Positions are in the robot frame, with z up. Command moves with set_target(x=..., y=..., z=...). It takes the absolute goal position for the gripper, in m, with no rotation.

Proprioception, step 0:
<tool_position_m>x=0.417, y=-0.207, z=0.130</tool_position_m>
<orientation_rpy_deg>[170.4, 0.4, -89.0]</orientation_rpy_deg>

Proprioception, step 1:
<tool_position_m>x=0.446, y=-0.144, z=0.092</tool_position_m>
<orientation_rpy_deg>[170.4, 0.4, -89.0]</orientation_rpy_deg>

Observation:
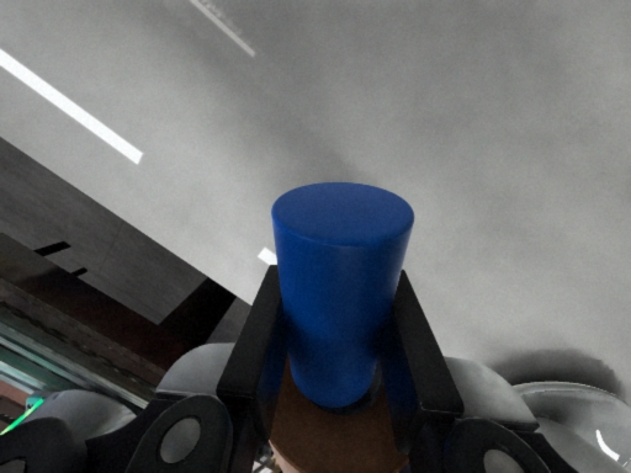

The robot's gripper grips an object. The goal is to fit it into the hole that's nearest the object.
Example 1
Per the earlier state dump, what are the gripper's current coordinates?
x=0.446, y=-0.144, z=0.092

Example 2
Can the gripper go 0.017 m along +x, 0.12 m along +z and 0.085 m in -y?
set_target(x=0.463, y=-0.229, z=0.212)
